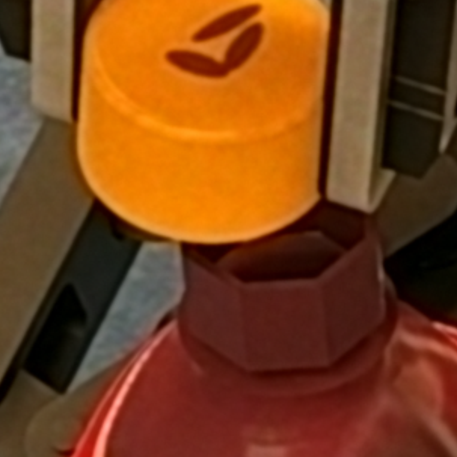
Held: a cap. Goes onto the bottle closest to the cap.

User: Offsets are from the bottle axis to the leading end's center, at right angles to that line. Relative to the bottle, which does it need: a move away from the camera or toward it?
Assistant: toward

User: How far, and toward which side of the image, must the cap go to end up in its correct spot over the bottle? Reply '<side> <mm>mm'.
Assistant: right 7.5mm

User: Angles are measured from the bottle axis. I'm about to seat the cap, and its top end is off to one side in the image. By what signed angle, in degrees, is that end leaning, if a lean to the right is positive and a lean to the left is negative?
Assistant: 7°

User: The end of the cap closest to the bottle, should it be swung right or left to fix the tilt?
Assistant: It should be swung right.

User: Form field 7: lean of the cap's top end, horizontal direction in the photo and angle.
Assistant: Right, 7°
